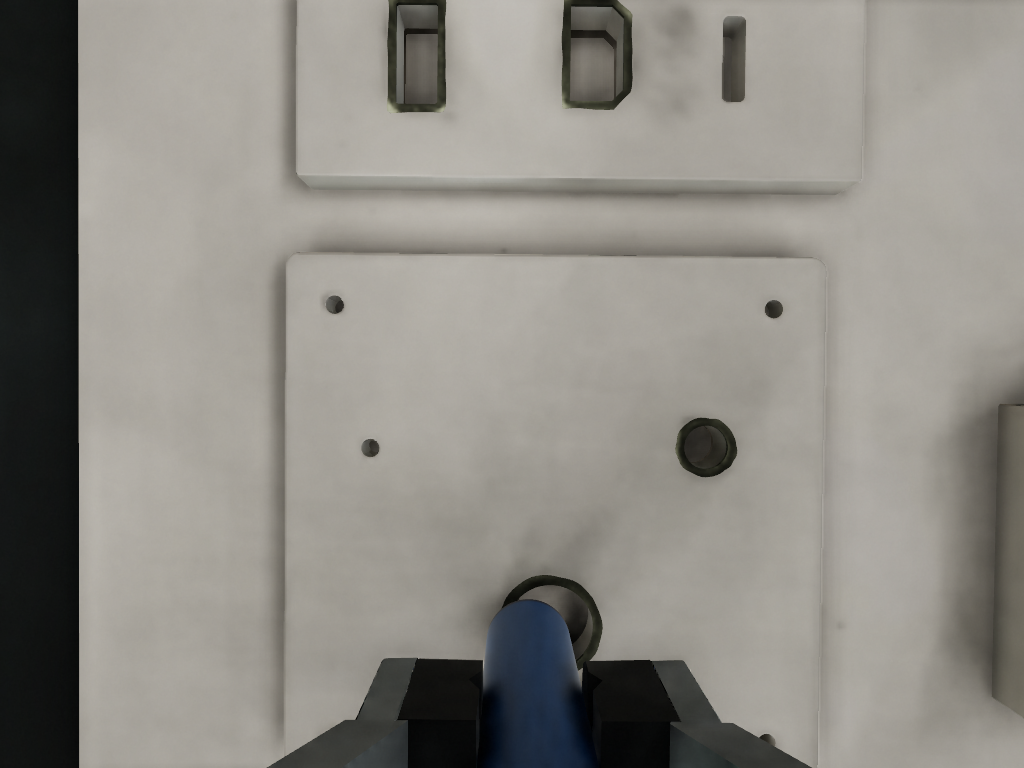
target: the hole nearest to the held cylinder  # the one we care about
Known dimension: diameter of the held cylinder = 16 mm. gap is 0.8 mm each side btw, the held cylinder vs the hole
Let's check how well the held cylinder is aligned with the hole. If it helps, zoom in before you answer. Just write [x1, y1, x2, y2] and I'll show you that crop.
[300, 448, 620, 768]
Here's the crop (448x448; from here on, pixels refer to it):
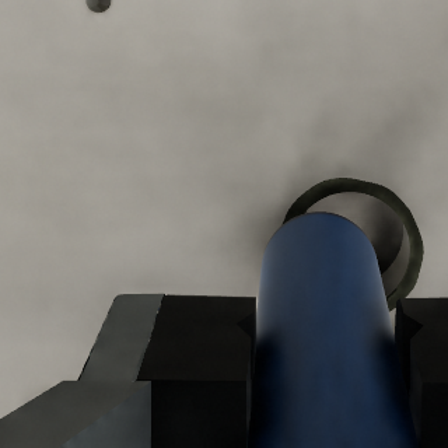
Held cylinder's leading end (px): (319, 268)
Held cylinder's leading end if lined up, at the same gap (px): (354, 278)

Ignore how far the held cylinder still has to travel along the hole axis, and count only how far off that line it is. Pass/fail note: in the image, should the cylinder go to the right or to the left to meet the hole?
To the right

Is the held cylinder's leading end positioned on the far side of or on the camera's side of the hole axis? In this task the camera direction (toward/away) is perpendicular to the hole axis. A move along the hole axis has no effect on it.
Camera's side

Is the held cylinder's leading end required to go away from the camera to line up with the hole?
Yes
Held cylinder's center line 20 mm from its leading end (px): (324, 350)
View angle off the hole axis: 24.7 degrees
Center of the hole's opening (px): (350, 252)
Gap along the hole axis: 7.9 mm
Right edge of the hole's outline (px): (410, 245)

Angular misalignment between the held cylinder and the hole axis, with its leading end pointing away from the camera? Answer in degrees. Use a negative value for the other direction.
0.5
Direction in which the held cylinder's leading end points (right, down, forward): [0.00, -0.01, 1.00]
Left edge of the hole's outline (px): (289, 258)
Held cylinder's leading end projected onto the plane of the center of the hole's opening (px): (317, 242)
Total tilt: 0.5 degrees
